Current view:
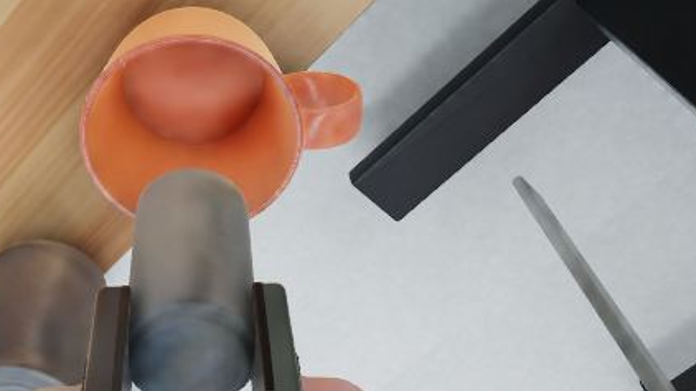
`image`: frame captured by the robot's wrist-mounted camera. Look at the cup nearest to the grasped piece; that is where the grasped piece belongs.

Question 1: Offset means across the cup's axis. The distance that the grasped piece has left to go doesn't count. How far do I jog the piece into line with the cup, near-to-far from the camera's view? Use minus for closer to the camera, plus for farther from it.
-12.4 mm
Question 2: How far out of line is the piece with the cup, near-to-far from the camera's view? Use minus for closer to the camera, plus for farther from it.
+12.4 mm
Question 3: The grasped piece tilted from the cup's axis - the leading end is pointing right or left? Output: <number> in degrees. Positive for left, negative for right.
0
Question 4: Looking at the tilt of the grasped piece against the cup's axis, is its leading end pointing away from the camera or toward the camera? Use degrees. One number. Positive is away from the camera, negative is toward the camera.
-1
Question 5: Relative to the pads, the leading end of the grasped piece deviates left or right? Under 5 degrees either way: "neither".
neither
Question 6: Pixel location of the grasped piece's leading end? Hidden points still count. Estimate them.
(192, 214)
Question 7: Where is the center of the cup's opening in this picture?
(192, 141)
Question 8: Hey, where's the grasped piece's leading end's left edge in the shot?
(135, 213)
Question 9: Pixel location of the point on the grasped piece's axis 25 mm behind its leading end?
(191, 275)
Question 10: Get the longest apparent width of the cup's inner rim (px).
209
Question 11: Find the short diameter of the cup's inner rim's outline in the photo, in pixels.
185
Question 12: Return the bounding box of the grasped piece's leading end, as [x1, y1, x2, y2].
[135, 166, 247, 259]
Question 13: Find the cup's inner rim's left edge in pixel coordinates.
(86, 138)
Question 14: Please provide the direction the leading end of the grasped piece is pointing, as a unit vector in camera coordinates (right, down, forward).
[-0.05, -0.51, 0.86]
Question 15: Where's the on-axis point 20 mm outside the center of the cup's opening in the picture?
(191, 179)
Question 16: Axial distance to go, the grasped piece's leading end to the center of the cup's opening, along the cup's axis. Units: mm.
16.2 mm
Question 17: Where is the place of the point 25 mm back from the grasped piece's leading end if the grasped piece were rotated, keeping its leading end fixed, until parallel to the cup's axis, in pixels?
(191, 273)
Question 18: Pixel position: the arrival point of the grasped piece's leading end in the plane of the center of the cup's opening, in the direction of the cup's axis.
(192, 182)
